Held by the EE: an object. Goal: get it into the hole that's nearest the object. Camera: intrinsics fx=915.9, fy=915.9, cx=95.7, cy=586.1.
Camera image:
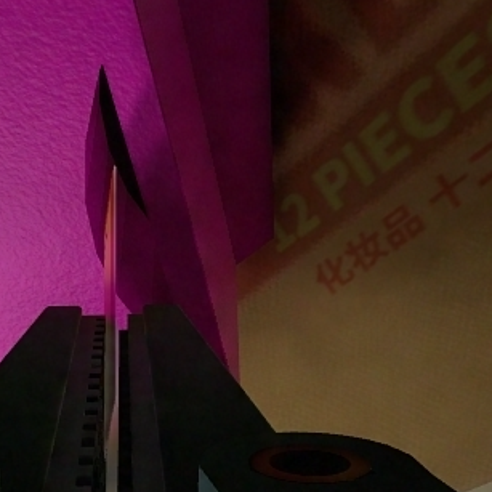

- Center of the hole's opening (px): [125, 246]
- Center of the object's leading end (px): [139, 320]
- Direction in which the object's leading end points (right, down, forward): [0.01, -0.77, 0.63]
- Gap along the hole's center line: 6.1 mm
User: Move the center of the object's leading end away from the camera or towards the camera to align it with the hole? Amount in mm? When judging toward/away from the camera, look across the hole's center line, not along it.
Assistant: 9.2 mm towards
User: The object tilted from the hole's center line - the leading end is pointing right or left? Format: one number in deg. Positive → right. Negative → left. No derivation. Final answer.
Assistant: -3
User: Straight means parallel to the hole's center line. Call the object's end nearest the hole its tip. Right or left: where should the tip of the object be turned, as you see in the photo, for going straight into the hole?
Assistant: right
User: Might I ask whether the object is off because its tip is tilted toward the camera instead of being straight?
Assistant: No
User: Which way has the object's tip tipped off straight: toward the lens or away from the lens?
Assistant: Away from the lens, by 4°.
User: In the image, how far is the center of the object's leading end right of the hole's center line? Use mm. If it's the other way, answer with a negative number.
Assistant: +3.1
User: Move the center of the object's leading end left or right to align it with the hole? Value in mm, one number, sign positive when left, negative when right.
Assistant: +3.1
